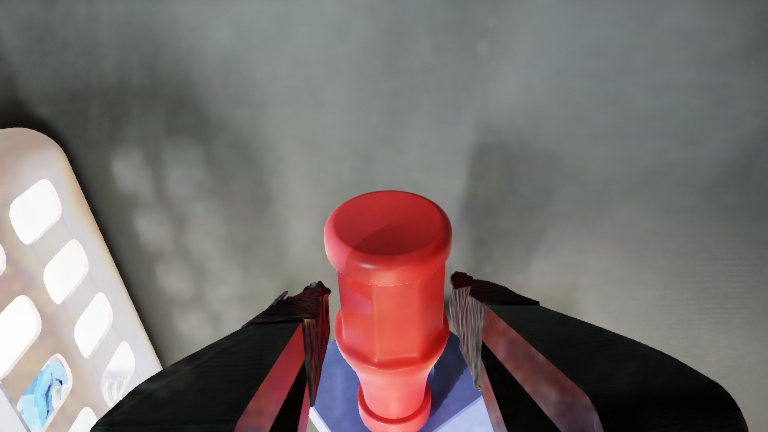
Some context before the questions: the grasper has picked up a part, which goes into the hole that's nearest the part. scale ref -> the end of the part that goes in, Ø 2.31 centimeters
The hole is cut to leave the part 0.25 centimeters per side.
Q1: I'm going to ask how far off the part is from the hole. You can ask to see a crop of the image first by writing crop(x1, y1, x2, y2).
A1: crop(210, 92, 550, 432)
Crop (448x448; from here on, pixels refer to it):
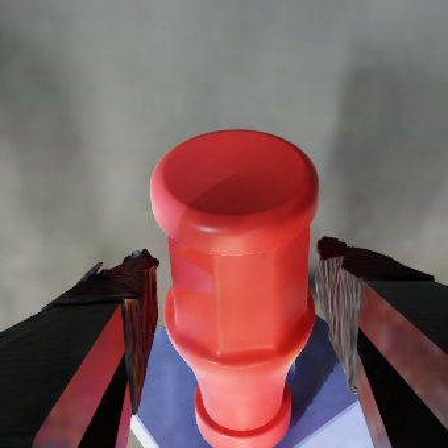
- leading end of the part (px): [243, 416]
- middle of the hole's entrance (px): [245, 376]
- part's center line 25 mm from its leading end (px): [240, 349]
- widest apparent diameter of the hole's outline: 104 px
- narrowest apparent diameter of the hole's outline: 70 px
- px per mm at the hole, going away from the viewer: 2.5
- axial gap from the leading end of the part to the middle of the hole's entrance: 5 mm
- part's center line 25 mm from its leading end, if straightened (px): [213, 339]
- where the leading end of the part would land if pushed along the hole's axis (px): [248, 429]
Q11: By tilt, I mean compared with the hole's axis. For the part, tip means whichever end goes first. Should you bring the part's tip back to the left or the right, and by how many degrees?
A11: The right, 12°
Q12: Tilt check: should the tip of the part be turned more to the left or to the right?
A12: right
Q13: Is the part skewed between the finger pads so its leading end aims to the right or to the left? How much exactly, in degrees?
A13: right, 1°
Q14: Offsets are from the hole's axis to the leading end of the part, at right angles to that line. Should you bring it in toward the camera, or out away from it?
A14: Out away from it
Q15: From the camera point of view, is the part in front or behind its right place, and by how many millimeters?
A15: In front, 18 mm
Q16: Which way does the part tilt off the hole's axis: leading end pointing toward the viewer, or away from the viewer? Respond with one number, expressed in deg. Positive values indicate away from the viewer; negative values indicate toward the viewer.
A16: +13
